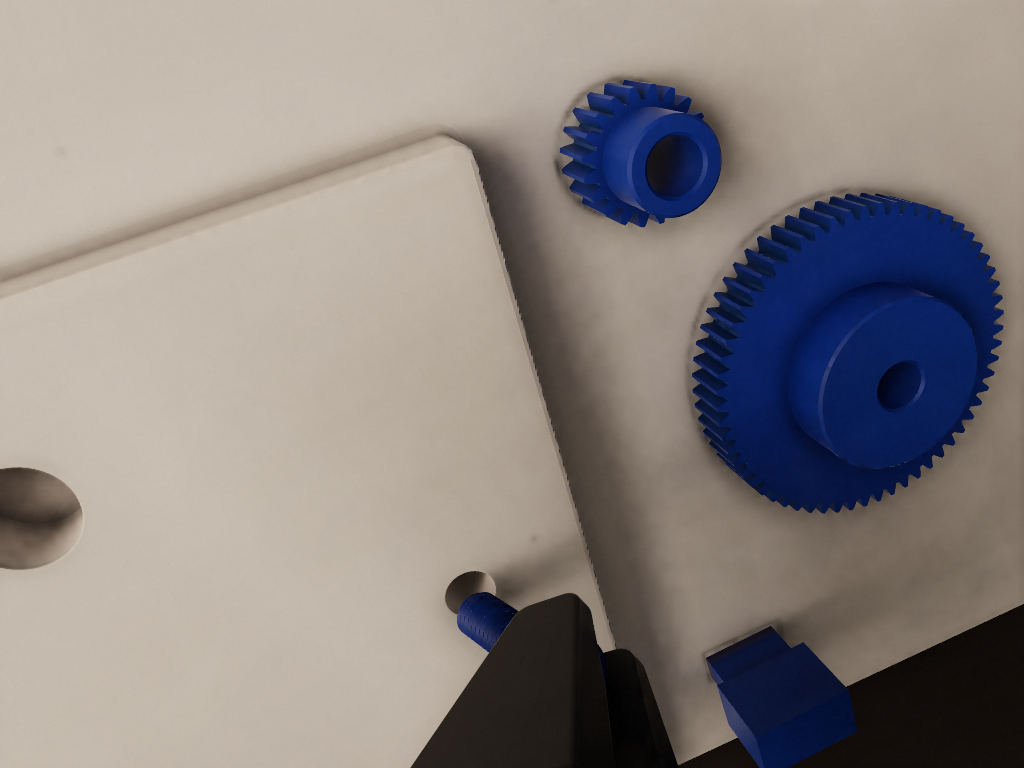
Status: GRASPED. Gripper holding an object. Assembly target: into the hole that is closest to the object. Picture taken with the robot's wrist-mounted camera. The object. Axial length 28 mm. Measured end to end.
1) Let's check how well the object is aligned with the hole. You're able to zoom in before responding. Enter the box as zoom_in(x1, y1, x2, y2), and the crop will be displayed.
zoom_in(410, 540, 540, 670)
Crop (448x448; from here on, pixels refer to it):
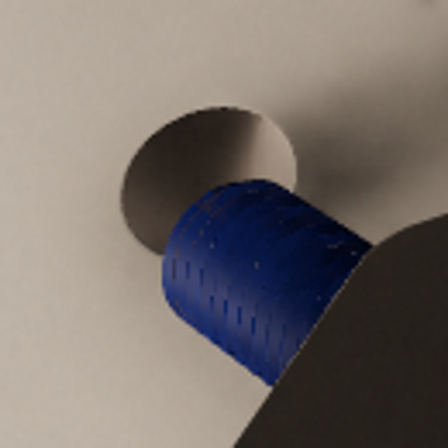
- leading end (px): (233, 253)
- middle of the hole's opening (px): (209, 186)
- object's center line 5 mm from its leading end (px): (284, 289)
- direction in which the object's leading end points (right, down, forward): [-0.53, -0.14, 0.84]
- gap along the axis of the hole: 5 mm
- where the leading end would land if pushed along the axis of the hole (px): (208, 196)
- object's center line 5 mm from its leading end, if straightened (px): (259, 312)
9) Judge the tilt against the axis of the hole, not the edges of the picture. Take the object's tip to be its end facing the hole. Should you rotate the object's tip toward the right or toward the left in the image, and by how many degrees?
Toward the right, 18°
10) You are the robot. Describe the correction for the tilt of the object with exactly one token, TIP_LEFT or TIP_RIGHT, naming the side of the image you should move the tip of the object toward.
TIP_RIGHT
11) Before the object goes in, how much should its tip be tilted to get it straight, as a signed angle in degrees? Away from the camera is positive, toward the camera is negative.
-5°
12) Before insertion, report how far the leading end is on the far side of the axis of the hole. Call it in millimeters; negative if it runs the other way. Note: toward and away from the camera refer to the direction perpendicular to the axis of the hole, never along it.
1
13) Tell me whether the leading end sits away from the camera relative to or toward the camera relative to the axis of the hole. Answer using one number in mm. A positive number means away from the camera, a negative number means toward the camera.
1
